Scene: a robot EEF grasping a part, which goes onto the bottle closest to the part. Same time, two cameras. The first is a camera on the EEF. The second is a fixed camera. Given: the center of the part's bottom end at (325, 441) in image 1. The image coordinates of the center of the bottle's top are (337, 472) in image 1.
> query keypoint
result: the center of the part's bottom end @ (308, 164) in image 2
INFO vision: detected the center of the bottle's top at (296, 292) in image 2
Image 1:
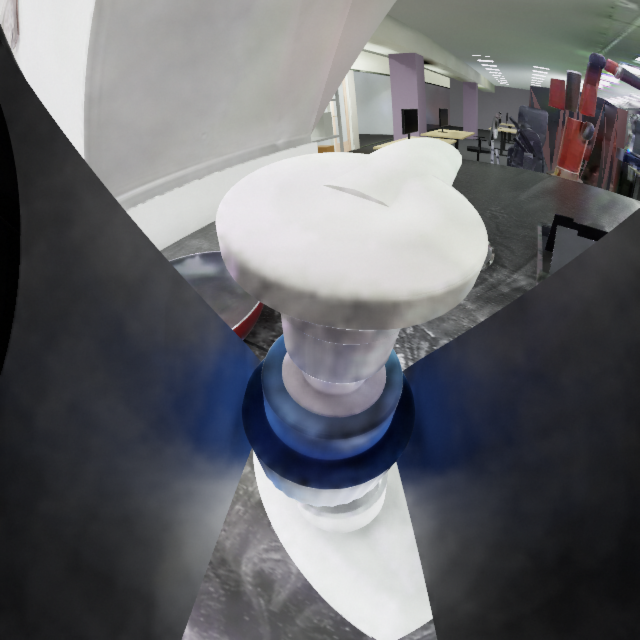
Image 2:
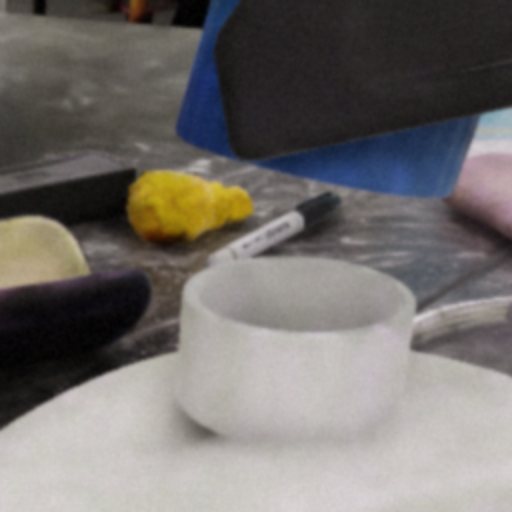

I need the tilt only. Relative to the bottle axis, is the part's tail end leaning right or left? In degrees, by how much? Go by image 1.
6° right
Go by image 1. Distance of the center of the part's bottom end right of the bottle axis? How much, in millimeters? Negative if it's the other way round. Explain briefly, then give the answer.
Leading end at (325, 441), bottle at (337, 472)
Gap along the axis ≈ 15.7 mm
Pushed straight on, it lands at (330, 471)
Its miss has a component of 6.4 px left
Scale that way ≈ 3.84 px/mm
Offset = 6.4 / 3.84 = 1.7 mm
Answer: -1.7
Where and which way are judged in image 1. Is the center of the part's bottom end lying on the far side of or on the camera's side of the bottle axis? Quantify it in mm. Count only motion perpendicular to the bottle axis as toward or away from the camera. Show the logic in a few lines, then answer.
Image 1: leading end at (325, 441), bottle at (337, 472)
Image 2: leading end at (308, 164), bottle at (296, 292)
Let g be the gap along the axis, d the offset away from image 1's camera, and s the offset to the right in image 1
s ≈ -1.7 mm
In image 1 it looks 7.3 mm out along the axis: 0.44 g + 0.9 d + 0.02 s = 7.3
In image 2 it looks 14.0 mm out along the axis: 0.93 g - 0.08 d + 0.35 s = 14.0
Solving: g = 15.7 mm, d = 0.5 mm
Answer: 0.5 mm to the far side
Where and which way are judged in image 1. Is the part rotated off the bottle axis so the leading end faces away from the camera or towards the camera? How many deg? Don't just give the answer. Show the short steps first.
If it were straight, the part would be seen about 32° from end-on
It's seen about 19° from end-on
Its tail end leans 32 - 19 = 13° towards the camera, so its leading end points away from the camera
Answer: 13° away
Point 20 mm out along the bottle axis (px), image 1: (331, 432)
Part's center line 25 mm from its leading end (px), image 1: (332, 389)
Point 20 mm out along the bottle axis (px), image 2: (314, 120)
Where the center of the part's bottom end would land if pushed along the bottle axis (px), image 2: (294, 297)
